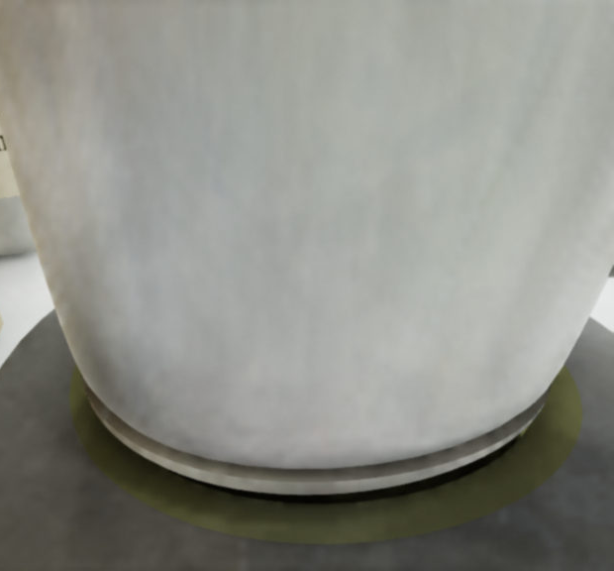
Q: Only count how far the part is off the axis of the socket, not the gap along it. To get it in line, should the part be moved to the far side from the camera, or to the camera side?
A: To the far side from the camera, 6.1 mm.
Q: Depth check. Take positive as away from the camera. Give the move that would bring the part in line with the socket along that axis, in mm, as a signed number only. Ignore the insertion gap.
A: +6.1
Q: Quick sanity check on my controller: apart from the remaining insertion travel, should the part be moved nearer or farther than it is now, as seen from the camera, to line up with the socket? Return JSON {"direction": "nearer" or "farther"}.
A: {"direction": "farther"}
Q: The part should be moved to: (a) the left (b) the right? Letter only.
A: b
